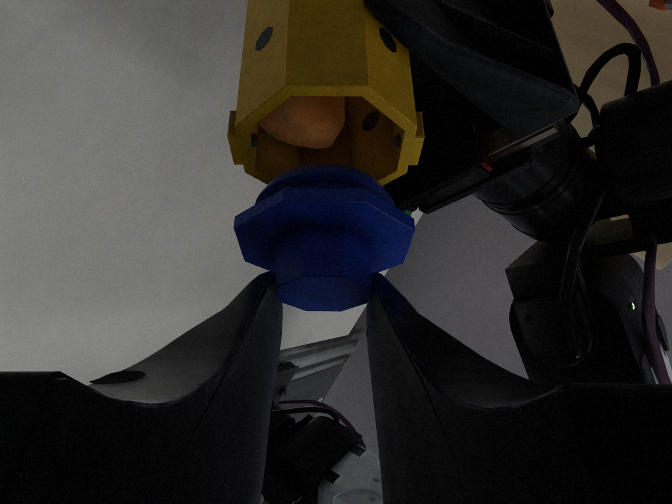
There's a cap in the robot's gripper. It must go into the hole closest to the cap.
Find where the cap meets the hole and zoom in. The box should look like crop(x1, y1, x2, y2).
crop(160, 30, 450, 320)
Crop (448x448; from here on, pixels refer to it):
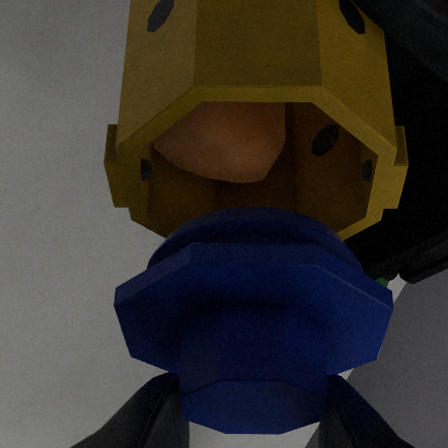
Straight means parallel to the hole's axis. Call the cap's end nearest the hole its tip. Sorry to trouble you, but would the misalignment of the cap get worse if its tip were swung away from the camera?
No
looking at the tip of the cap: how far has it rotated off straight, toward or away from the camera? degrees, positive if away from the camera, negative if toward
-2°
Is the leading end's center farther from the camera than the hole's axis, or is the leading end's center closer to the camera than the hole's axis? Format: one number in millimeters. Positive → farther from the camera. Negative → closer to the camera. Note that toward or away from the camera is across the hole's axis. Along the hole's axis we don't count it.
13
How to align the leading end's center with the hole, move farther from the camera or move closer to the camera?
closer
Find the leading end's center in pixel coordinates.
(255, 262)
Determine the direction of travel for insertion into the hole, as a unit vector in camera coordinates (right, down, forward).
[-0.01, -0.88, 0.48]
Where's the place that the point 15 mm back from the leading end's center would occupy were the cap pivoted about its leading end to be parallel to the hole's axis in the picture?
(255, 333)
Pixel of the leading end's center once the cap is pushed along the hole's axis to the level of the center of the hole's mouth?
(254, 231)
